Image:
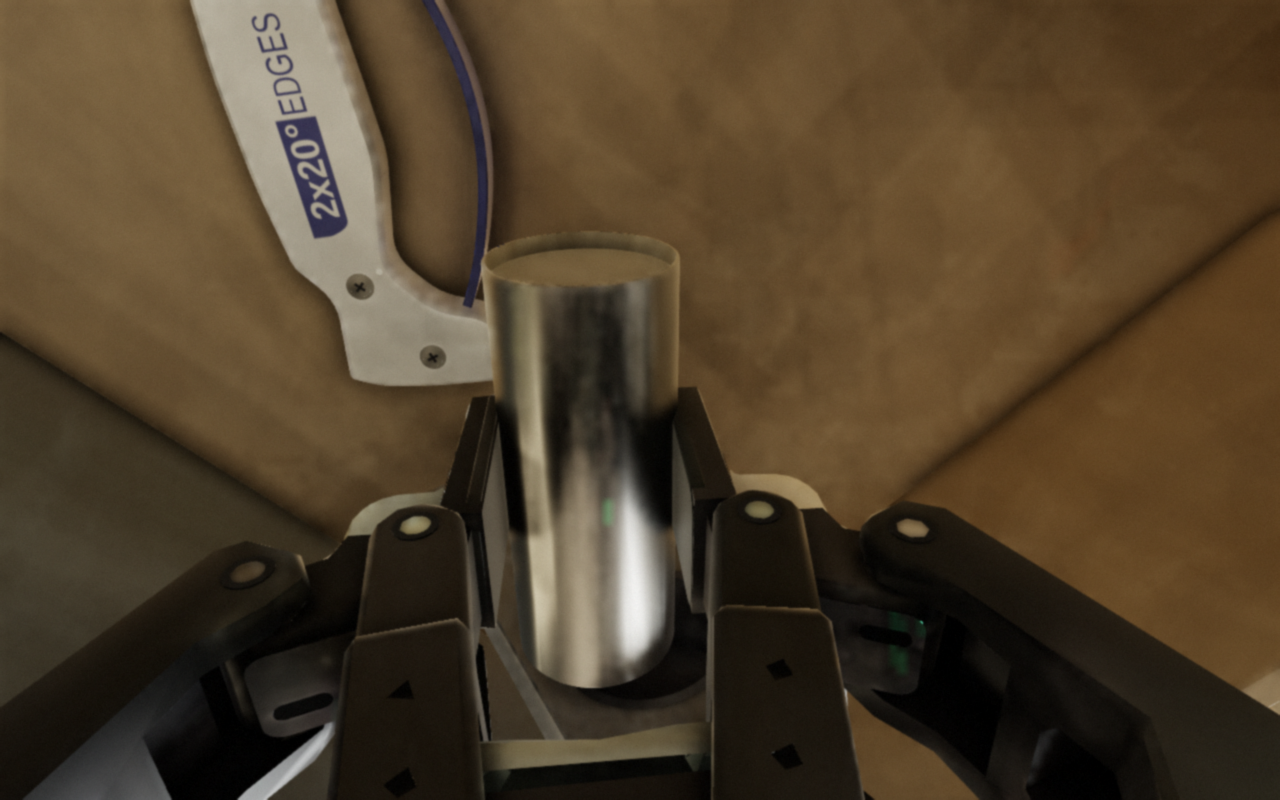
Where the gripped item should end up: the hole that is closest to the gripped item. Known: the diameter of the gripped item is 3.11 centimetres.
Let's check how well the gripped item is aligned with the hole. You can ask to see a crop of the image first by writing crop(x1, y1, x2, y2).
crop(190, 30, 960, 800)
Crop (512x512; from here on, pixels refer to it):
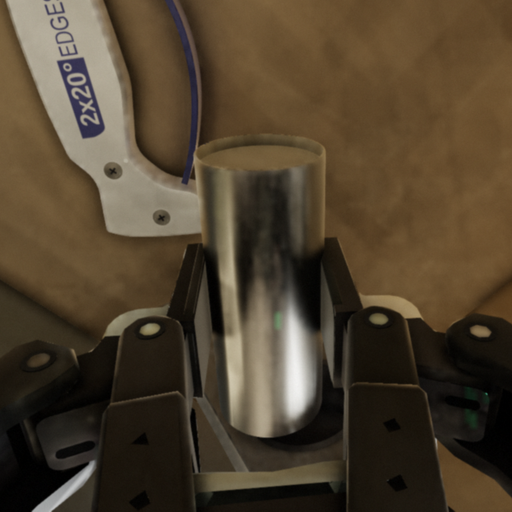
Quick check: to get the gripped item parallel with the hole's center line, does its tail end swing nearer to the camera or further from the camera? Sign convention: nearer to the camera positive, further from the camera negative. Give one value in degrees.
0
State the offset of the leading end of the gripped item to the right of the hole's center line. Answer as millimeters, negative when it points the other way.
-10.1
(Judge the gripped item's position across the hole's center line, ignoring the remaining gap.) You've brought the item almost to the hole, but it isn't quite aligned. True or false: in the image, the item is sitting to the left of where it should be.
True
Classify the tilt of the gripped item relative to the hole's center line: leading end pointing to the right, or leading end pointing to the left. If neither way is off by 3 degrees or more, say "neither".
Left
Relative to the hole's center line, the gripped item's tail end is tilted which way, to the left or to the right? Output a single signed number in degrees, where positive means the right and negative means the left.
9
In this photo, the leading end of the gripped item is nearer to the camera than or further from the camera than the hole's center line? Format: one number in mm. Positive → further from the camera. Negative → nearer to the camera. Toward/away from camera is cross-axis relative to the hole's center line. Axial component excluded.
-2.8
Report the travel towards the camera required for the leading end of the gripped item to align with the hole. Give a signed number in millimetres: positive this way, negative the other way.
-2.8
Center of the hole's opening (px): [305, 400]
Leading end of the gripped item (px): [271, 397]
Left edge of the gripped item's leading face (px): [219, 405]
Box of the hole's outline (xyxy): [252, 363, 358, 445]
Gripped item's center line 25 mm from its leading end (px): [268, 331]
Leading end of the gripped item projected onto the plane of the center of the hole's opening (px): [275, 415]
